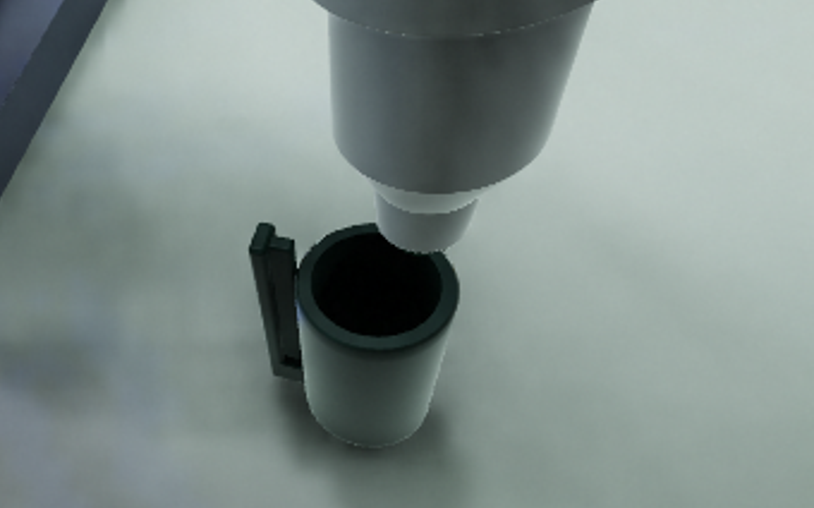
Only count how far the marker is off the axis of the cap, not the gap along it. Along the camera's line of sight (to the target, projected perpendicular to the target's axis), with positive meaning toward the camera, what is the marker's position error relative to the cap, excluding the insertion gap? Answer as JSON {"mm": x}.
{"mm": 6}
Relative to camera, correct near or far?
Far
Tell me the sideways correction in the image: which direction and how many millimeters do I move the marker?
Left, 4 mm
